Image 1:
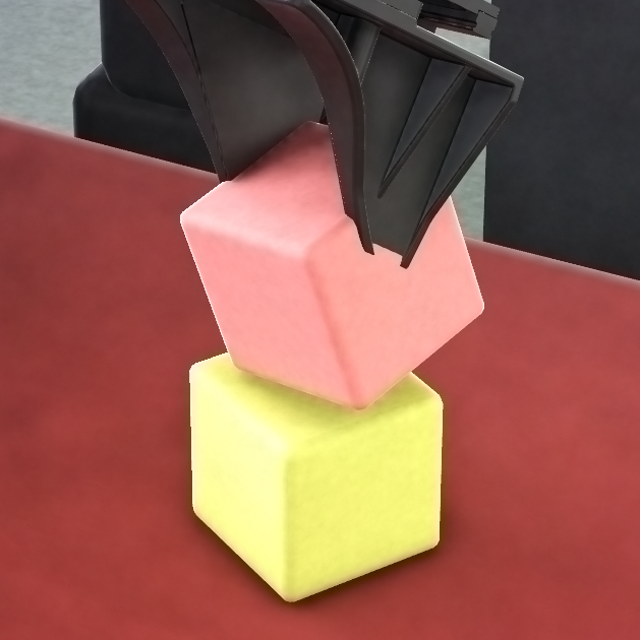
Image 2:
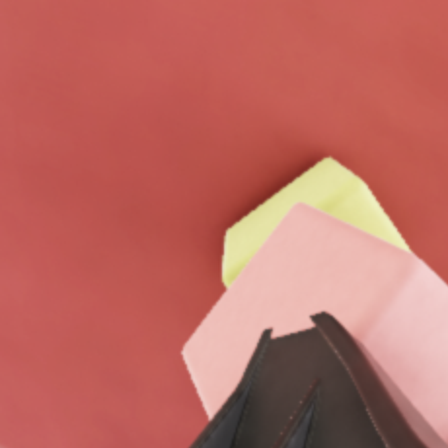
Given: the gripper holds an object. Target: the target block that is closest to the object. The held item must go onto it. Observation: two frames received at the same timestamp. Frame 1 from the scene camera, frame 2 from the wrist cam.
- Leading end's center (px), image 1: [359, 341]
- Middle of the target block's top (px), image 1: [315, 379]
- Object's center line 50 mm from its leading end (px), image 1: [316, 211]
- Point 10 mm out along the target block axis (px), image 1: [315, 353]
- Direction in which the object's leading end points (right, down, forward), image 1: [0.25, 0.81, 0.54]
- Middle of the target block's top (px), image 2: [339, 293]
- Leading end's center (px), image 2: [304, 323]
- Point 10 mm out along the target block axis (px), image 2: [345, 305]
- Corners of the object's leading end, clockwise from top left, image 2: [295, 198], [410, 297], [313, 421], [179, 349]
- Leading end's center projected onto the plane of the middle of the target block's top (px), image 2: [300, 307]
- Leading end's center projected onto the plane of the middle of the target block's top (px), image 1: [359, 373]
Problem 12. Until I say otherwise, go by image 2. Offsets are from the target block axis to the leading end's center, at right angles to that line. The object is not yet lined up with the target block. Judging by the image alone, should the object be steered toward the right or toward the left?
Toward the right
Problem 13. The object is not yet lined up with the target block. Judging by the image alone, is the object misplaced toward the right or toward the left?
Toward the left
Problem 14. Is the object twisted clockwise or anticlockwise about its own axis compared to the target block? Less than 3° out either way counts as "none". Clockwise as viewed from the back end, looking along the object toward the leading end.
Anticlockwise
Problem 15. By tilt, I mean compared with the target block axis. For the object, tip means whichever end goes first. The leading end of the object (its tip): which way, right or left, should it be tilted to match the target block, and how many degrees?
Right, 15.6°
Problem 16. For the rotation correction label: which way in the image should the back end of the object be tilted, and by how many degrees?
Left, 15.6°
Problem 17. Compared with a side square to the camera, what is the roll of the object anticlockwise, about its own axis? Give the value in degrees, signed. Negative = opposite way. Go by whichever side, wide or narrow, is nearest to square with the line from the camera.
+8.6
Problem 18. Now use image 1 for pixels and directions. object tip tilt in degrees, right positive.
16.4
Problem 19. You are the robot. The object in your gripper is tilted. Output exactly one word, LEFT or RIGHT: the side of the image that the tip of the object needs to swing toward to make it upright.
LEFT
